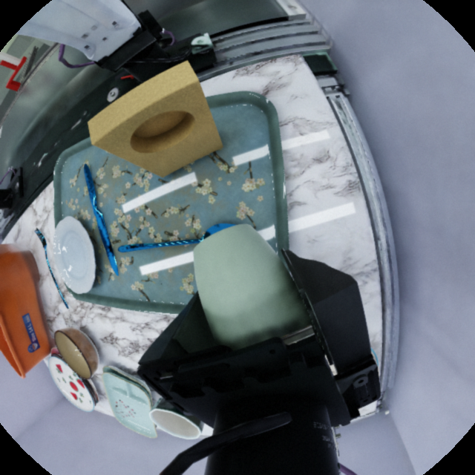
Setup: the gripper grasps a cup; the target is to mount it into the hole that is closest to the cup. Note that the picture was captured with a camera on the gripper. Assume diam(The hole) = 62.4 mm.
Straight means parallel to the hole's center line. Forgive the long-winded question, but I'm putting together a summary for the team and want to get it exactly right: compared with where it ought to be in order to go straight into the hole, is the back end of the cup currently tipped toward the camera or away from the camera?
Toward
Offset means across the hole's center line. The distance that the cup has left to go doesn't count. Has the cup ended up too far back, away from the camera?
No
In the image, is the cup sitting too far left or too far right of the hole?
Right
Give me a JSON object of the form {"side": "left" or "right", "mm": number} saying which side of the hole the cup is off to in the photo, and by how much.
{"side": "right", "mm": 10.4}
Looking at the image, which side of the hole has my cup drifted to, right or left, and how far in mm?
Right, 10.4 mm
